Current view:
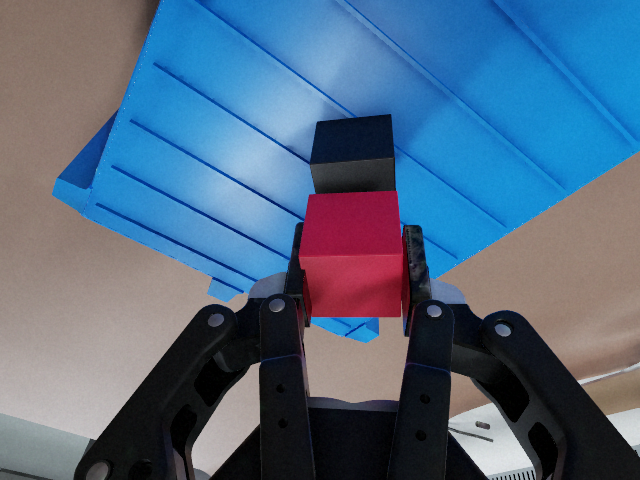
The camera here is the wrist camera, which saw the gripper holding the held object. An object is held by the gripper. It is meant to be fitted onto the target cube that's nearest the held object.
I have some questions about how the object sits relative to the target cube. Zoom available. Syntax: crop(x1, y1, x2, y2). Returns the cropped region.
crop(230, 140, 440, 350)
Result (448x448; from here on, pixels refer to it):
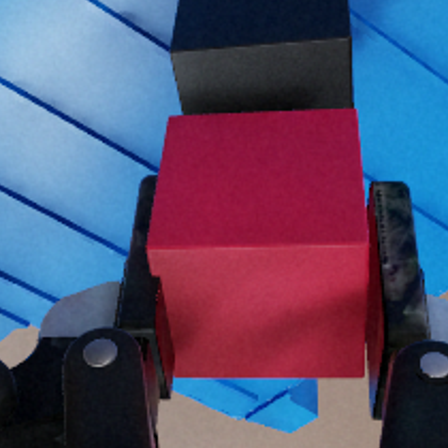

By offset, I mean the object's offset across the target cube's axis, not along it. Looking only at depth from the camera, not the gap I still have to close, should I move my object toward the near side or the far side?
Toward the near side.

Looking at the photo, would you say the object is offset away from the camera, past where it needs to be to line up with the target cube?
Yes

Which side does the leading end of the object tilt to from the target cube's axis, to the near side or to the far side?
Far side

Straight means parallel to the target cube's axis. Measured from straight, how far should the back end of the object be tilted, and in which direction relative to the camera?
2°, away from the camera

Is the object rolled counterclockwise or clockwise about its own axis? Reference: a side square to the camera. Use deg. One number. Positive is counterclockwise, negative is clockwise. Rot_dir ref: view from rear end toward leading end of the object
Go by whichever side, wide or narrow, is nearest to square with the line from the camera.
5

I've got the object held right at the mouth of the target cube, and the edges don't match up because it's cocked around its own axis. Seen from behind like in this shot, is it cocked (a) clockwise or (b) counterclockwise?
a

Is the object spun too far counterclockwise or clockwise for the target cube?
Clockwise

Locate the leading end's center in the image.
(266, 181)

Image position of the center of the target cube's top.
(267, 115)

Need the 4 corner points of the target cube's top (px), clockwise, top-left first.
(167, 50), (352, 35), (356, 173), (195, 182)

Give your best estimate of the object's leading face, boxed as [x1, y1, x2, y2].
[167, 106, 357, 245]

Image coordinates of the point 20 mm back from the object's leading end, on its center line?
(264, 253)

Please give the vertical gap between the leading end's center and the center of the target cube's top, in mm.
14

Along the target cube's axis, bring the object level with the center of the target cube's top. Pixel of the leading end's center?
(267, 137)

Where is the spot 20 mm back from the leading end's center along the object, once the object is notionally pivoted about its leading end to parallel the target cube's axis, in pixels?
(264, 256)
